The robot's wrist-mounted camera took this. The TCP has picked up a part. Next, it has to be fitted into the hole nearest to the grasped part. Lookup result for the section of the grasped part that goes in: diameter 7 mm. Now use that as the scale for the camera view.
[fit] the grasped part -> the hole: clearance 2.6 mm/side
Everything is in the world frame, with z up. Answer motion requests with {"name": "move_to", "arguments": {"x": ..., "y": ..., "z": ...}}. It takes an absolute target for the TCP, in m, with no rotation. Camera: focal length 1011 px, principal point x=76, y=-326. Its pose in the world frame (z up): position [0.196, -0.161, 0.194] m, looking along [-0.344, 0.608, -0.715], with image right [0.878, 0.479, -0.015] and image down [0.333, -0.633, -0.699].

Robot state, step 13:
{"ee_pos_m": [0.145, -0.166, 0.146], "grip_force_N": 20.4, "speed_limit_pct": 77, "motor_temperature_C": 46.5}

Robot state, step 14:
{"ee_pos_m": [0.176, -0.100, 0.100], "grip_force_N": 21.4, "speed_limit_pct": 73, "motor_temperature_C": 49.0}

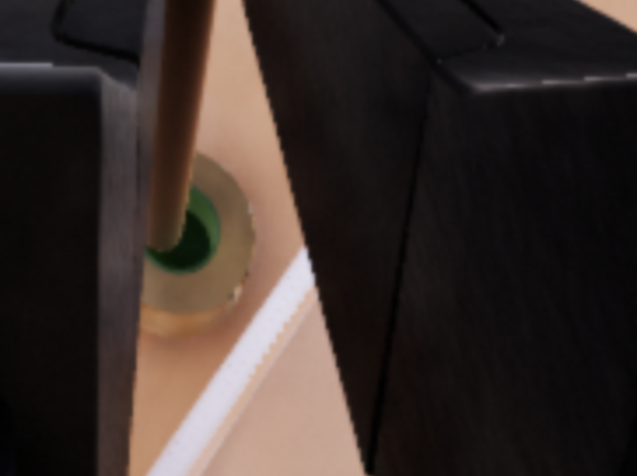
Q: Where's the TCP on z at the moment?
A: 0.100

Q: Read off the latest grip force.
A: 21.4 N

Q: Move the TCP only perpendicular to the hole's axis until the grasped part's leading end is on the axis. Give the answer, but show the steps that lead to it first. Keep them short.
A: Now at [0.176, -0.100, 0.100]
Move by [0.002, 0.003, 0.000]
x: 0.176 + 0.002 = 0.178
y: -0.100 + 0.003 = -0.097
z: 0.100 + 0.000 = 0.100
Final answer: {"name": "move_to", "arguments": {"x": 0.178, "y": -0.097, "z": 0.100}}
